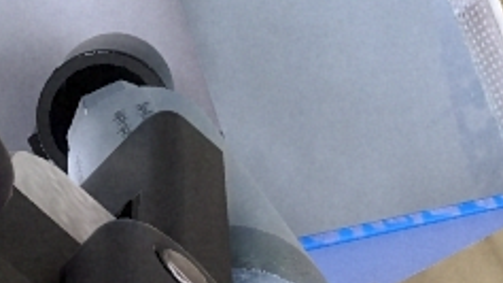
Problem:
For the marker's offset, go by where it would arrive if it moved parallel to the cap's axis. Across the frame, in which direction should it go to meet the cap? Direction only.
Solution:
left

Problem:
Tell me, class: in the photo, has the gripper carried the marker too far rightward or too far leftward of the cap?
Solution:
It has carried it too far rightward.
